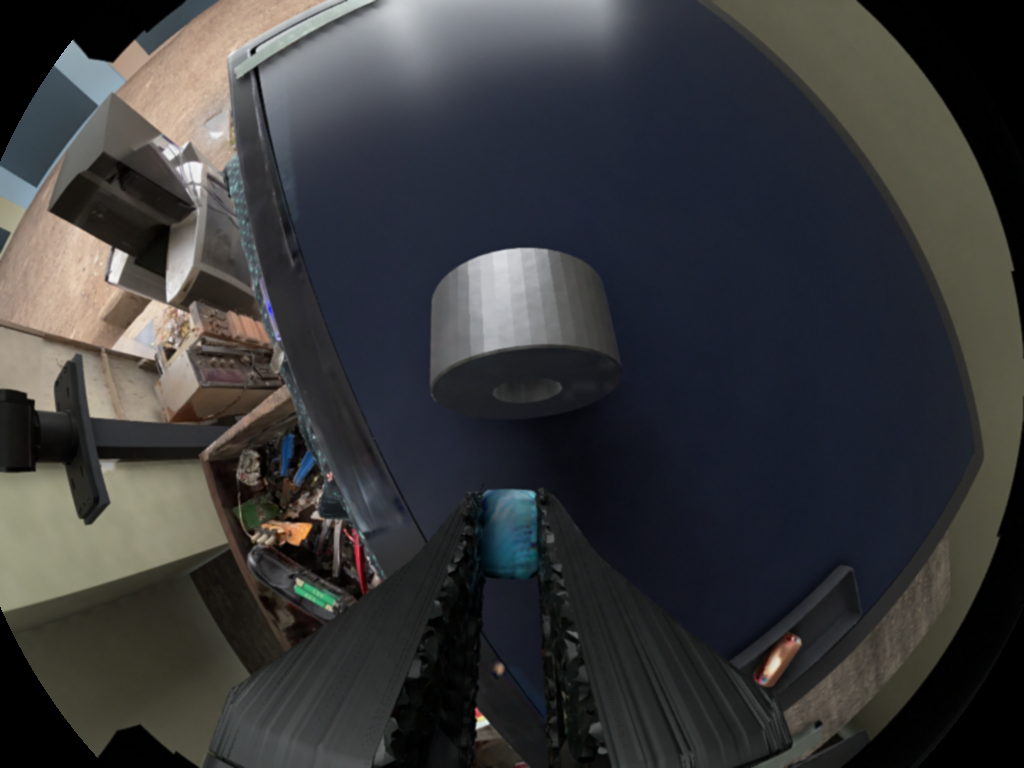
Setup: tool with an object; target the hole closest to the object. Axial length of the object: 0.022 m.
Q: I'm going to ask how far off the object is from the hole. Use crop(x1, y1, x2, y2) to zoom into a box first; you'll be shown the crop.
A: crop(340, 320, 670, 650)
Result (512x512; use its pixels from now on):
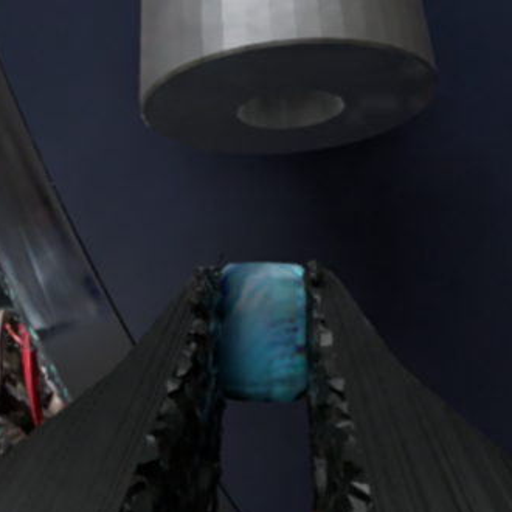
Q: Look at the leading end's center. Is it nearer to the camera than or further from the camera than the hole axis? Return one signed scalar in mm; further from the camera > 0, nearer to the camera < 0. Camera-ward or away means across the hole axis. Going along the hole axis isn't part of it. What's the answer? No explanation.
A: -7.9
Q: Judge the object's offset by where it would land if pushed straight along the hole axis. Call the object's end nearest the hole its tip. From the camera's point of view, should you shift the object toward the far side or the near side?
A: The far side
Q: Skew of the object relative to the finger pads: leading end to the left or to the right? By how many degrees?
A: 1.3 degrees right
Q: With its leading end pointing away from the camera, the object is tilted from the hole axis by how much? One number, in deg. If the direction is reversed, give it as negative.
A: 0.0
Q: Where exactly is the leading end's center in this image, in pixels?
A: (264, 266)
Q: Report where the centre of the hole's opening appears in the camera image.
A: (290, 110)
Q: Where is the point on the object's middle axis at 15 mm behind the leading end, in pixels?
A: (263, 356)
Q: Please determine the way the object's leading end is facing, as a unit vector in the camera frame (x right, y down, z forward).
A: [0.01, -0.93, 0.37]
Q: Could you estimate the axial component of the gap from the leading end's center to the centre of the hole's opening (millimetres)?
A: 30.0
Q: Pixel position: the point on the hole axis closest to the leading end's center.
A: (305, 267)
